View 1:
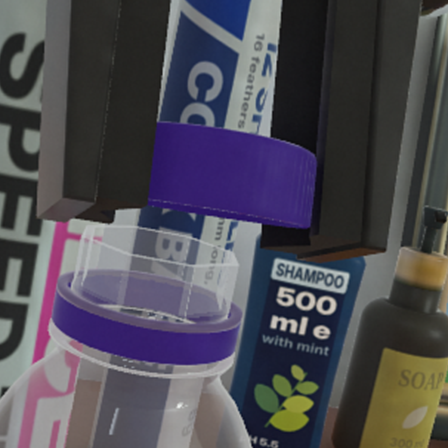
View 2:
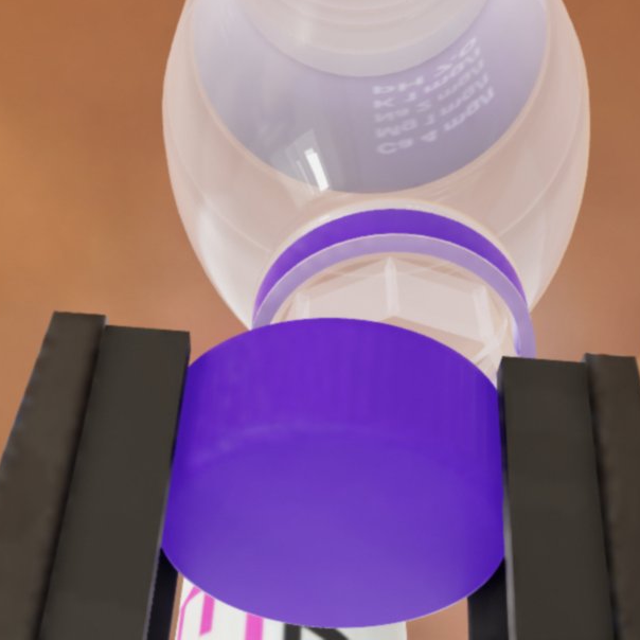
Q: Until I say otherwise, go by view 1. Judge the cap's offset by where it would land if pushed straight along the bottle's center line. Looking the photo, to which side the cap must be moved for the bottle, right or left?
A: Left
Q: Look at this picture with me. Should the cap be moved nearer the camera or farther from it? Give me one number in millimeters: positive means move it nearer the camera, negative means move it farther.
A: -0.6 mm
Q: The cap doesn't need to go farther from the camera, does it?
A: Yes, it does.
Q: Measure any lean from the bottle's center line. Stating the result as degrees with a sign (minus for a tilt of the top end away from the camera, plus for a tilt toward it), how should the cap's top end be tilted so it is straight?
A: +10°
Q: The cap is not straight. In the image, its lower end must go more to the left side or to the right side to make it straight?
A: left
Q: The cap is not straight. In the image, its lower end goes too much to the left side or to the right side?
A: right
